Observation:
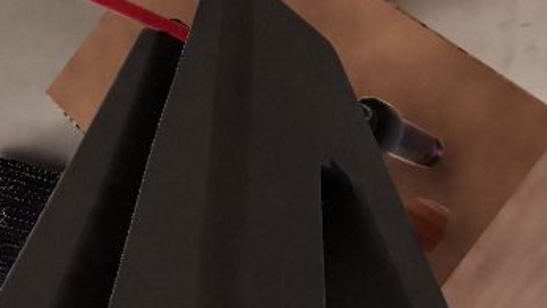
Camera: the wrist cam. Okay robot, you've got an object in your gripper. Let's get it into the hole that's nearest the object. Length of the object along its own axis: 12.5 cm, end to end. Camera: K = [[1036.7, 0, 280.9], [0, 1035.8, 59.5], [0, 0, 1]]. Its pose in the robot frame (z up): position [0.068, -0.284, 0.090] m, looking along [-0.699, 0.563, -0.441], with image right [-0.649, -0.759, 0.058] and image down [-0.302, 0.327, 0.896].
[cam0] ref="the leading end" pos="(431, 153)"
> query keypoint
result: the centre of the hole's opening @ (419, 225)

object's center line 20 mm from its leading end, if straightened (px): (351, 93)
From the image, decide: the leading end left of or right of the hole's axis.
right
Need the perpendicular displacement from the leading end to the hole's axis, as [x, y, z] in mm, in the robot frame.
[0.6, 2.9, 7.3]
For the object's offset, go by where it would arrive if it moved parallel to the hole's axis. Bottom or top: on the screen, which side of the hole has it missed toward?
top
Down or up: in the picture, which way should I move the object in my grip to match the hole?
down
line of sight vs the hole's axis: 26.4°
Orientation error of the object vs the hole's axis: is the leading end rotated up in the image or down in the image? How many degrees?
3.5° up
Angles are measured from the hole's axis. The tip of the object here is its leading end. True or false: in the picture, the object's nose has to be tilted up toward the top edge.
False
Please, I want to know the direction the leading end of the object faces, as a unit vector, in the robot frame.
[-0.99, 0.11, -0.06]
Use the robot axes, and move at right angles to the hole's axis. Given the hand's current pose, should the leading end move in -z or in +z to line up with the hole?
+z
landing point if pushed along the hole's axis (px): (436, 157)
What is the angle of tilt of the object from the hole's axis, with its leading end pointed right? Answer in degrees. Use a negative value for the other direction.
+4.3
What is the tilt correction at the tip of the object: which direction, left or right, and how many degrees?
Left, 4.3°
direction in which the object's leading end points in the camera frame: [0.56, 0.28, 0.78]
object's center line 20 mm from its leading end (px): (337, 108)
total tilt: 5.6°
